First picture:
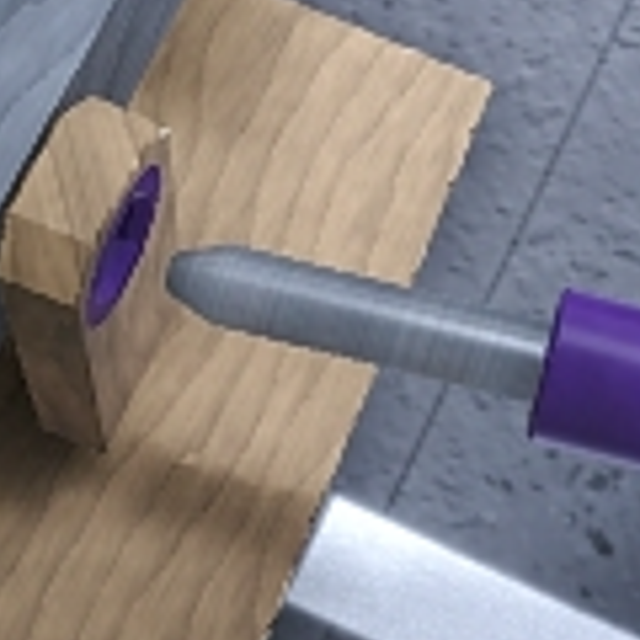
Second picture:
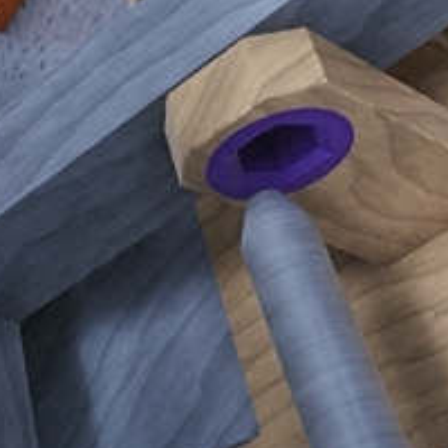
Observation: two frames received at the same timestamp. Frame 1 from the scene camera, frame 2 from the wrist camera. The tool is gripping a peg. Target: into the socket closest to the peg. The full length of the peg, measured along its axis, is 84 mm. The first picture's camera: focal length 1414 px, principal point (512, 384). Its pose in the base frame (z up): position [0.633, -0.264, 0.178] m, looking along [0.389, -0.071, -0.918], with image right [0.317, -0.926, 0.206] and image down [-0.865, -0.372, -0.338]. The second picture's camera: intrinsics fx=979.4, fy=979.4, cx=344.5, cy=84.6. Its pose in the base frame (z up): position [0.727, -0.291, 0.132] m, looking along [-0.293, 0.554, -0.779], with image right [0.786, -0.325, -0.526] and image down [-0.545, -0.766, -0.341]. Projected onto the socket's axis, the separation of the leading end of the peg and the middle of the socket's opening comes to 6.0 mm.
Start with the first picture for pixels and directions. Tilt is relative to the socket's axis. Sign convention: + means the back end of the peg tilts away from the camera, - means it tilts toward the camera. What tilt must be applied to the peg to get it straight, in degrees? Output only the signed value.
+4
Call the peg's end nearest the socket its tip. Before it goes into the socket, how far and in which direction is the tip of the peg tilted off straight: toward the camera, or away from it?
4° away from the camera
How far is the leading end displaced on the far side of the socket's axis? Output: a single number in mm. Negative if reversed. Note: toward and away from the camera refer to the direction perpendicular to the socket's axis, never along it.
-3.9
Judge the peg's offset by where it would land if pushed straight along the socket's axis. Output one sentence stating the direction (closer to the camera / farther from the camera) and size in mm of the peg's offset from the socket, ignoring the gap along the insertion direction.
The peg is 3.9 mm closer to the camera.
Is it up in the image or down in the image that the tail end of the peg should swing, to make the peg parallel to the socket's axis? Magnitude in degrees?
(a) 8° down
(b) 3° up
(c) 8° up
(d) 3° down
a
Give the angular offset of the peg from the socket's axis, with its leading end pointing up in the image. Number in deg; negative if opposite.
-8
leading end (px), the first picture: (171, 272)
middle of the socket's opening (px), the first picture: (122, 245)
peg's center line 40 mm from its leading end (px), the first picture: (582, 373)
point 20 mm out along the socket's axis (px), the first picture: (315, 323)
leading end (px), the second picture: (264, 201)
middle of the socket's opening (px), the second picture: (281, 154)
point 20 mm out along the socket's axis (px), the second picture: (340, 317)
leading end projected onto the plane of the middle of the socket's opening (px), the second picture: (248, 155)
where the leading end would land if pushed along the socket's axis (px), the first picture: (111, 247)
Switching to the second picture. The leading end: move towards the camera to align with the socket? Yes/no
no
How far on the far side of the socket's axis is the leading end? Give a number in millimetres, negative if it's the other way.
-2.1
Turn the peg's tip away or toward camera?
toward
